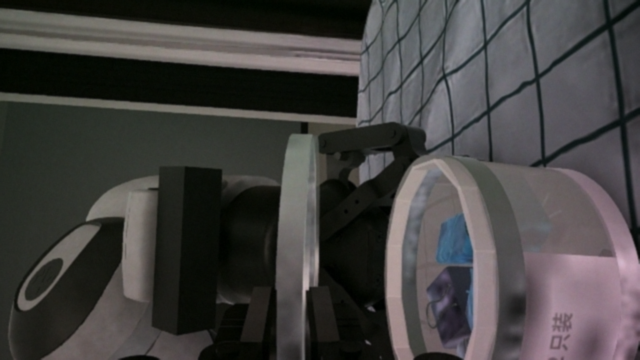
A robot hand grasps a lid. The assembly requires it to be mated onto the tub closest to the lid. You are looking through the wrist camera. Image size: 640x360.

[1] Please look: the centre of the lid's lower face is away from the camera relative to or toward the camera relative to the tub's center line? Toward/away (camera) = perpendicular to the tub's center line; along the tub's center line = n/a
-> Toward
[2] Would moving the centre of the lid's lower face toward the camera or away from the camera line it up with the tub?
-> Away
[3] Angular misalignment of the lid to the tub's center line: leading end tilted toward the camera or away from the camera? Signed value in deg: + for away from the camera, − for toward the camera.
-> -12
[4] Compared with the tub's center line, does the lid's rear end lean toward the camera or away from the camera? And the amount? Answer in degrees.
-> 12° away
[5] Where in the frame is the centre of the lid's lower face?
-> (314, 272)
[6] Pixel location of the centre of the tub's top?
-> (421, 275)
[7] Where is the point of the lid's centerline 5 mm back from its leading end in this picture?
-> (301, 271)
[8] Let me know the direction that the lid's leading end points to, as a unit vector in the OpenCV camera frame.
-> [1.00, 0.02, -0.03]
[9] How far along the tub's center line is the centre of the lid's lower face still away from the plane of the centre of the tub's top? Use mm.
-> 44.6 mm
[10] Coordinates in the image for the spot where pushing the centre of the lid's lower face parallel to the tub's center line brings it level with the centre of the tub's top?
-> (428, 274)
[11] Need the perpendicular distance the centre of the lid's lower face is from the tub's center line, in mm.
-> 7.3
